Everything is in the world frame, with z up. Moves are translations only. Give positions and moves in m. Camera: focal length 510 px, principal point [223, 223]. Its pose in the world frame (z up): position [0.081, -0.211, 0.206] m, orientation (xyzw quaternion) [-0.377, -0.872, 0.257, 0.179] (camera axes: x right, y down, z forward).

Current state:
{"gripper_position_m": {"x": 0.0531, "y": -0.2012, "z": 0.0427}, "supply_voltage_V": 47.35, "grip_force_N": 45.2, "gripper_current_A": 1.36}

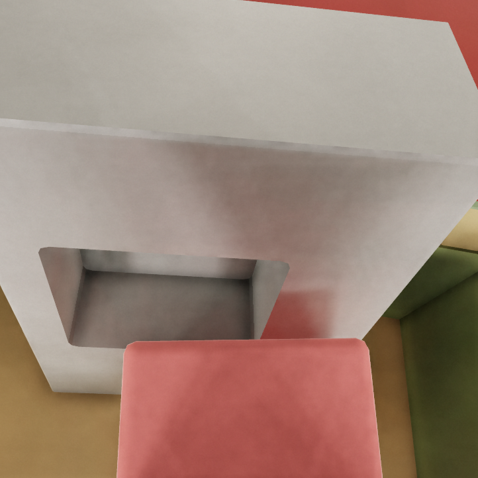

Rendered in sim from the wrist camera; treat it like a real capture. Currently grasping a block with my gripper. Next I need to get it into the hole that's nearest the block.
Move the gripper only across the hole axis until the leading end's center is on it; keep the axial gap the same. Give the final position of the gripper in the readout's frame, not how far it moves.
{"x": 0.0695, "y": -0.2201, "z": 0.0511}
